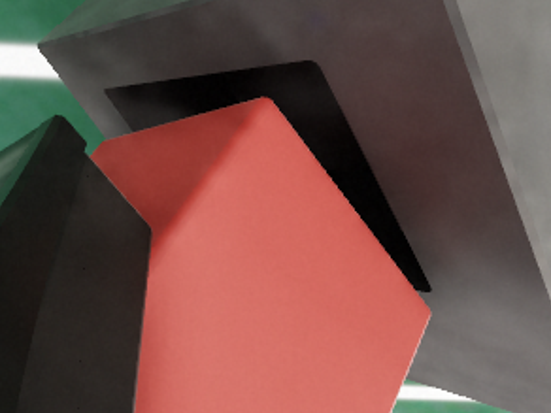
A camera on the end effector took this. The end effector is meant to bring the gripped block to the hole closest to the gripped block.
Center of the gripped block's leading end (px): (250, 215)
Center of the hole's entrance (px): (255, 183)
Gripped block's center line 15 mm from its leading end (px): (192, 306)
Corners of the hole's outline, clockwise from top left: (101, 89), (316, 58), (434, 293), (222, 253)
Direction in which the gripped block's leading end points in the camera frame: [0.55, -0.69, 0.47]
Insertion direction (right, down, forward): [0.56, -0.69, 0.47]
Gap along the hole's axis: 3.6 mm
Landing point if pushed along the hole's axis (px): (263, 196)
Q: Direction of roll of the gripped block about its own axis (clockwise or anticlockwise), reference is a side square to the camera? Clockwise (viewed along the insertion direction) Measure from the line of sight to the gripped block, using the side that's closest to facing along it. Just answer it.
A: Clockwise
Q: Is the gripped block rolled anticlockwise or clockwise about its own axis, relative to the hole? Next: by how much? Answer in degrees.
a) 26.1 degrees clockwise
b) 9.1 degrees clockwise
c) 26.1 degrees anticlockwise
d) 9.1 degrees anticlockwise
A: d
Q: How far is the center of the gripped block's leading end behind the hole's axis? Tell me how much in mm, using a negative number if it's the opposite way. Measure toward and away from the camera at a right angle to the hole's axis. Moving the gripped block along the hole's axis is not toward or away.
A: 1.6
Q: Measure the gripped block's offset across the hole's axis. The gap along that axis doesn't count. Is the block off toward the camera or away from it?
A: away
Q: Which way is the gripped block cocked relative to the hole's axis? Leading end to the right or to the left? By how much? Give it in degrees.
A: Left, 0.6 degrees
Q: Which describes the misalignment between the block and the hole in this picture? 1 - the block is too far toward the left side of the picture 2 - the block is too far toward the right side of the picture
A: 2
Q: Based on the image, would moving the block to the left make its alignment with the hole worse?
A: No
